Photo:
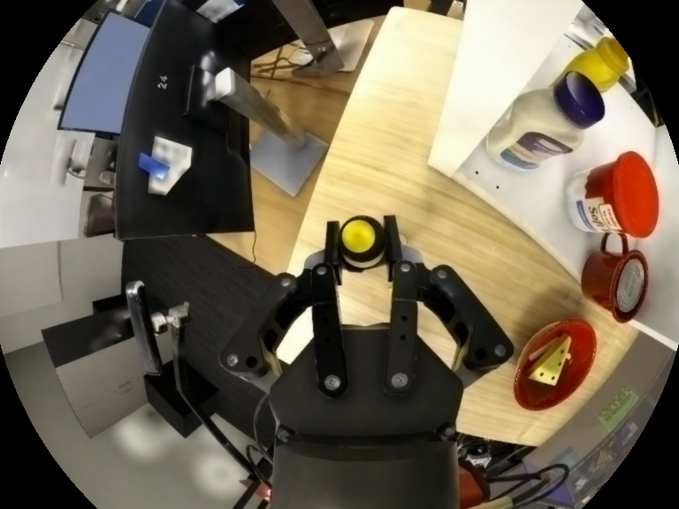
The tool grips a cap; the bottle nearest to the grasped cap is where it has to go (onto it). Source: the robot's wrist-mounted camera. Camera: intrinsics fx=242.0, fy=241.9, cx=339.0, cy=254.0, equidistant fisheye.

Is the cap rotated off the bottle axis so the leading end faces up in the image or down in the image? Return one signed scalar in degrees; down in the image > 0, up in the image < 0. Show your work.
Leading end at (362, 244)
20 mm back along its center line: (362, 239)
If it were straight, that would be at (357, 246)
The difference has a component of 6.8 px up in the image
At about 1.63 px/mm, that's 6.8 / 1.63 = 4.2 mm
Its rear end leans asin(4.2 / 20) = 12° that way, so its leading end points down in the image
Answer: +12
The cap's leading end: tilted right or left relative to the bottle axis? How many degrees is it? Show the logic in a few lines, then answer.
Leading end at (362, 244)
20 mm back along its center line: (362, 239)
If it were straight, that would be at (357, 246)
The difference has a component of 4.7 px right
At about 1.61 px/mm, that's 4.7 / 1.61 = 2.9 mm
Its rear end leans asin(2.9 / 20) = 8° that way, so its leading end points left
Answer: 8° left
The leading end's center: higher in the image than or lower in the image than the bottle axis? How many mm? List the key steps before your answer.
Leading end at (362, 244), bottle at (355, 256)
Gap along the axis ≈ 12.2 mm
Pushed straight on, it lands at (365, 243)
Its miss has a component of 13.4 px up in the image
Scale that way ≈ 1.33 px/mm
Offset = 13.4 / 1.33 = 10.1 mm
Answer: 10.1 mm higher
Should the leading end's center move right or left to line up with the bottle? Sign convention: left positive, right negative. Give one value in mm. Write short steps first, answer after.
Leading end at (362, 244), bottle at (355, 256)
Gap along the axis ≈ 12.2 mm
Pushed straight on, it lands at (365, 243)
Its miss has a component of 10.0 px right
Scale that way ≈ 1.32 px/mm
Offset = 10.0 / 1.32 = 7.6 mm
Answer: +7.6
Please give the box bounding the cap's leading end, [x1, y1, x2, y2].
[339, 221, 385, 267]
